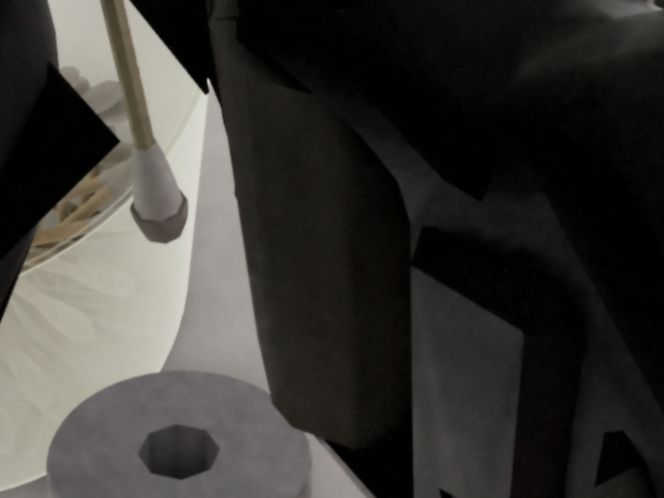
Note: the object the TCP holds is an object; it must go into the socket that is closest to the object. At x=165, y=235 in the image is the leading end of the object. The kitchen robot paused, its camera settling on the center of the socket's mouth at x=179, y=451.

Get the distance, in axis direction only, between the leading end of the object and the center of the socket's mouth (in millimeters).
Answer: 24.0 mm
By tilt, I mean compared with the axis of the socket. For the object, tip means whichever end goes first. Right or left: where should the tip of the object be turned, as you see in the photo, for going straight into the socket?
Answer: left
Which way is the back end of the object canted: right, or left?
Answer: It's canted left.
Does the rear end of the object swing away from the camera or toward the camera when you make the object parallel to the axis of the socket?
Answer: away
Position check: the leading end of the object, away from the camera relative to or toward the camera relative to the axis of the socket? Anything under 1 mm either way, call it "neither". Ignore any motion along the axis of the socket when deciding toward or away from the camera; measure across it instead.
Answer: away
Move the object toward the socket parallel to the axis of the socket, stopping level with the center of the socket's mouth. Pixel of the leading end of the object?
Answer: x=171, y=425
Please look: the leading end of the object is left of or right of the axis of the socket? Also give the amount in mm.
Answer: left, 0.7 mm
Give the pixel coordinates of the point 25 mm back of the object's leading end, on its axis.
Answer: x=122, y=44
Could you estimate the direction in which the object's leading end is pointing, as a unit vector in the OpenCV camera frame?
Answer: [0.14, 0.76, 0.64]
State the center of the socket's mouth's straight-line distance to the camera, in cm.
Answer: 14.3 cm
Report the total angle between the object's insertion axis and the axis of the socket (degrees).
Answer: 17 degrees
